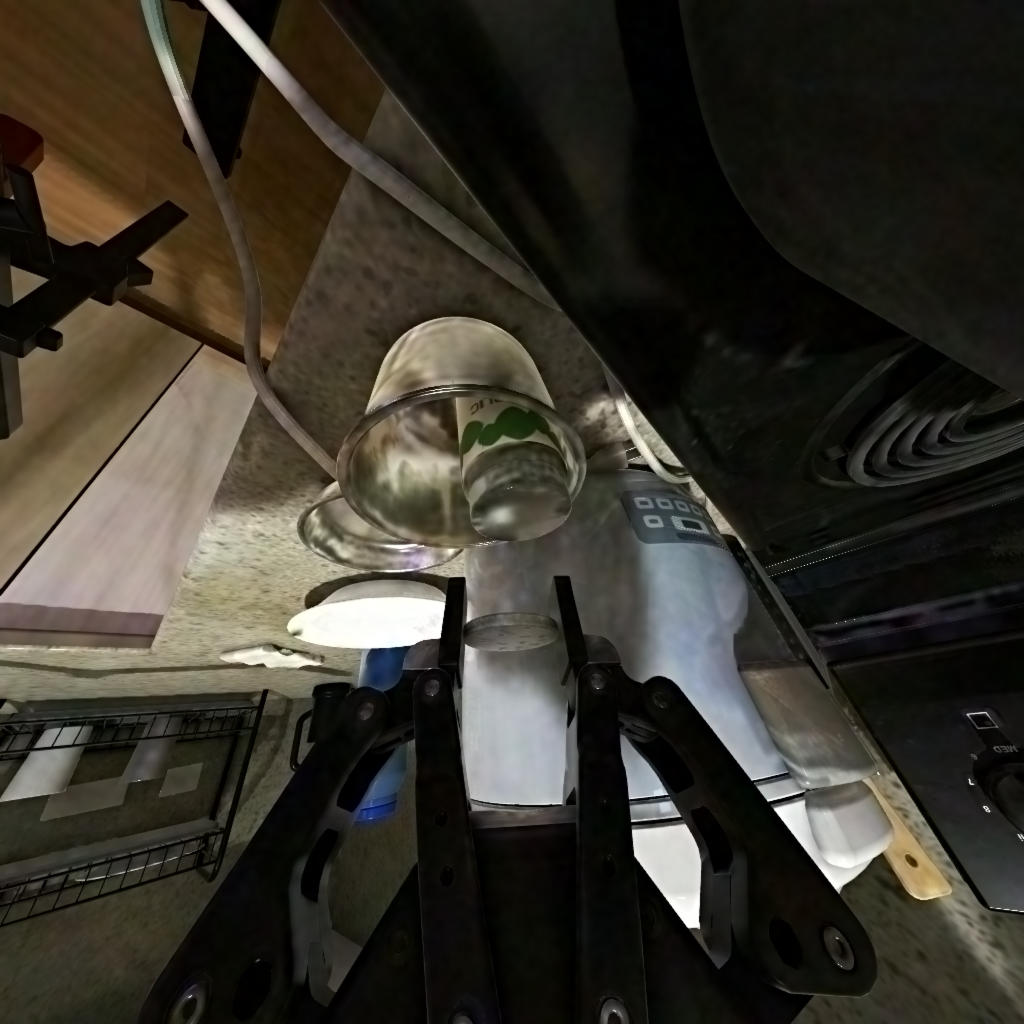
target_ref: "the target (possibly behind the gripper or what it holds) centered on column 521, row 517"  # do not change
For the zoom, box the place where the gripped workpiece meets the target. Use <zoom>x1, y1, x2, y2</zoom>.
<zoom>380, 430, 620, 670</zoom>
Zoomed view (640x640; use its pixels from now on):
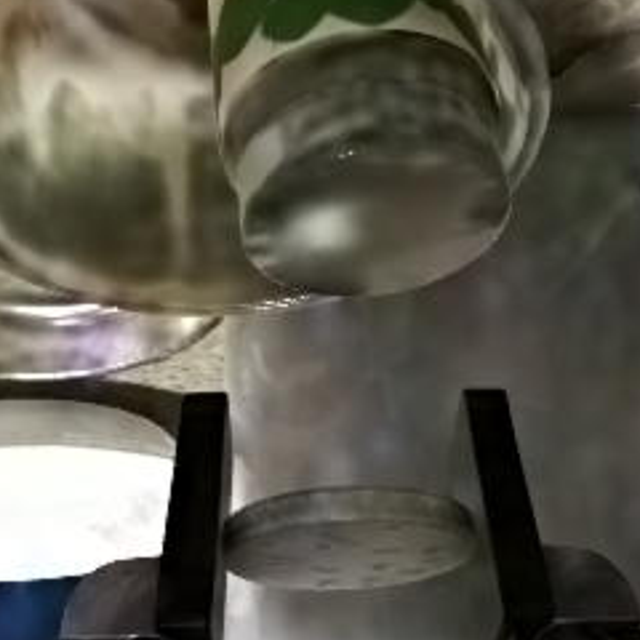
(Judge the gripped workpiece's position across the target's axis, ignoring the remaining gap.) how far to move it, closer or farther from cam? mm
closer, 27 mm
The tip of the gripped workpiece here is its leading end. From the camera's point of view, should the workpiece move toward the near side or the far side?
Toward the near side.
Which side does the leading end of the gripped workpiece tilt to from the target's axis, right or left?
Right
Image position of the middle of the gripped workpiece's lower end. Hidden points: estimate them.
(347, 525)
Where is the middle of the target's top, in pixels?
(378, 234)
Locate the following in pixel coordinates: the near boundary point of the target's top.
(371, 149)
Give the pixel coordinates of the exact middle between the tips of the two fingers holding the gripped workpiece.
(343, 420)
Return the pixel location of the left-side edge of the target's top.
(243, 254)
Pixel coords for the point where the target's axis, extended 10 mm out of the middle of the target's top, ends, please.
(388, 292)
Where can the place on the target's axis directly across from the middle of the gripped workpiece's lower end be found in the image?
(419, 459)
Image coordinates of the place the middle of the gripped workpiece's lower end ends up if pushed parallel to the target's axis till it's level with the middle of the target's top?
(322, 326)
